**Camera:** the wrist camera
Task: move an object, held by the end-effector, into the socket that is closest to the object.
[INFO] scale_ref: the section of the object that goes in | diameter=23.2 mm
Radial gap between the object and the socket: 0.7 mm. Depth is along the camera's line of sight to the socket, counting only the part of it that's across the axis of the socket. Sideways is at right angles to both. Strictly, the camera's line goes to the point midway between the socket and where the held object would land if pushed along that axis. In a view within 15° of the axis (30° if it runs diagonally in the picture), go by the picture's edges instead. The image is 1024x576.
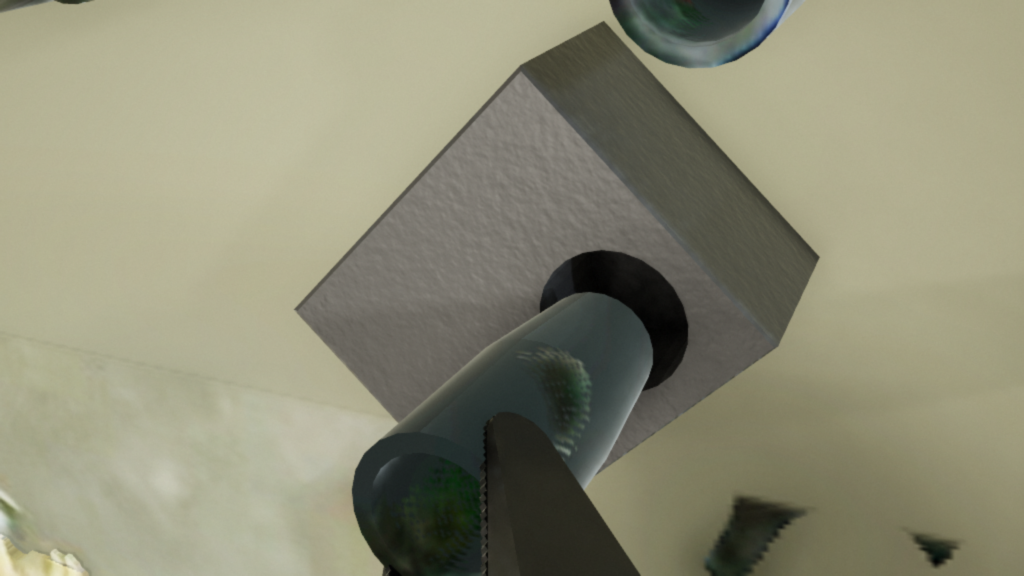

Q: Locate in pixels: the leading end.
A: (596, 347)

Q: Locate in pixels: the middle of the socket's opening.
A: (611, 323)

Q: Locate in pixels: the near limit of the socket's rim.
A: (655, 268)

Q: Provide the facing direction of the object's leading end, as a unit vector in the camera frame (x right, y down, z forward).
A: [0.43, -0.35, 0.83]

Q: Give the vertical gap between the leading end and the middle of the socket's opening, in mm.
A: 3

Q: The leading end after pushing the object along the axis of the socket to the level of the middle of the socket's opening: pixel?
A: (603, 339)

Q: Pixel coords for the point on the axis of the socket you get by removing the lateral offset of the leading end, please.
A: (605, 331)

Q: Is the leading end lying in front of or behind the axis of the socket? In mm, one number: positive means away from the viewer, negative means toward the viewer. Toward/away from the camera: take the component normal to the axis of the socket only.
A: 3

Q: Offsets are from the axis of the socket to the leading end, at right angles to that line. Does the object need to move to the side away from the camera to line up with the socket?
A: No

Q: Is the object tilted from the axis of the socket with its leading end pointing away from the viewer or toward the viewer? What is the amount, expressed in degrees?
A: 0.2 degrees away

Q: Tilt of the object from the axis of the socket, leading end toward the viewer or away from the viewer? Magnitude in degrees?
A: 0.2 degrees away

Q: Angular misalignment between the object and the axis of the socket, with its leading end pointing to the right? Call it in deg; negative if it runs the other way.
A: 2.2

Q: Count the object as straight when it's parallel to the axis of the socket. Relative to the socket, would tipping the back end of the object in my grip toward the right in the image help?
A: Yes

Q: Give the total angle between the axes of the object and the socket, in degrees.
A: 2.2
